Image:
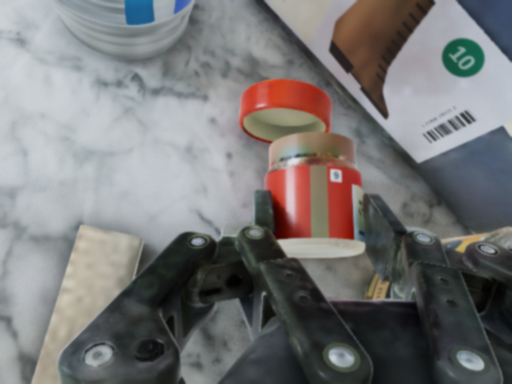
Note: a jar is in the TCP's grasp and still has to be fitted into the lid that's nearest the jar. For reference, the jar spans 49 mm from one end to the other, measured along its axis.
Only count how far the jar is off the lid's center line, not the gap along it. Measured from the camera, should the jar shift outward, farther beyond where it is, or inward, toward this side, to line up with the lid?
Inward
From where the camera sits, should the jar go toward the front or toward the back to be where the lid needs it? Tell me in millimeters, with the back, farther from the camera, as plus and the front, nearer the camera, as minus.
-3.0 mm
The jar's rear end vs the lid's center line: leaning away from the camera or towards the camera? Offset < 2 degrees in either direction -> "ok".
ok
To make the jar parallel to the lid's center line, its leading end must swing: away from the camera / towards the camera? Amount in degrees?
away, 1 degree
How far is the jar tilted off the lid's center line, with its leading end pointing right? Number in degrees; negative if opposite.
-4
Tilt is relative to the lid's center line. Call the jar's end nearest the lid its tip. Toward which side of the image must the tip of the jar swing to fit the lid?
Right
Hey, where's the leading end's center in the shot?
[311, 149]
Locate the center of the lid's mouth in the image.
[283, 128]
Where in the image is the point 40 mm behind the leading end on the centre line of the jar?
[313, 233]
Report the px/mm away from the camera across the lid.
0.9
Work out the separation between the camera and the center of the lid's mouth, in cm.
18.3 cm
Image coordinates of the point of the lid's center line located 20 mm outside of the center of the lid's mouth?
[280, 168]
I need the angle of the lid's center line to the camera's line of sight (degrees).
65 degrees
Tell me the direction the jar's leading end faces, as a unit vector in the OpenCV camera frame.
[0.02, -0.97, 0.25]
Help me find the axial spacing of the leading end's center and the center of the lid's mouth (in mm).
8.3 mm
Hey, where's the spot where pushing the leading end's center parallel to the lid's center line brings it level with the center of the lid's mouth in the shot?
[312, 132]
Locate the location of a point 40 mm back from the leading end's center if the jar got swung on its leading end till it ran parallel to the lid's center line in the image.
[306, 232]
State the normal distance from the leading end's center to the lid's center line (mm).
14.1 mm
